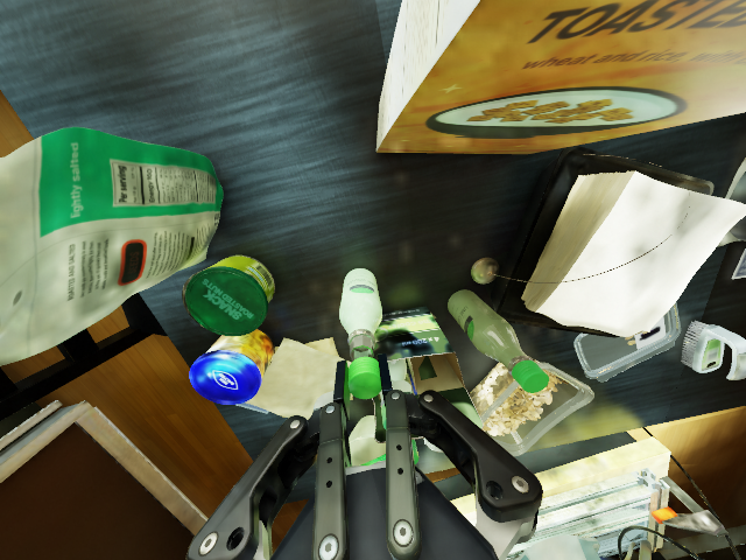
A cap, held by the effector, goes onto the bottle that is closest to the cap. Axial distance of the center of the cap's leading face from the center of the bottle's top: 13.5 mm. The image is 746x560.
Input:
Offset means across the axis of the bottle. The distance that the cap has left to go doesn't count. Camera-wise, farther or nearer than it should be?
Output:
Farther
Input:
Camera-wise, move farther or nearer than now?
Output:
Nearer
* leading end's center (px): x=365, y=368
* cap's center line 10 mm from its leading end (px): x=365, y=378
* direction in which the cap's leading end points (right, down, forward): [-0.06, -0.34, 0.94]
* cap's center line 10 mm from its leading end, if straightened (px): x=365, y=378
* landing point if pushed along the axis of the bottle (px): x=364, y=357
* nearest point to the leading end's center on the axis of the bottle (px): x=362, y=366
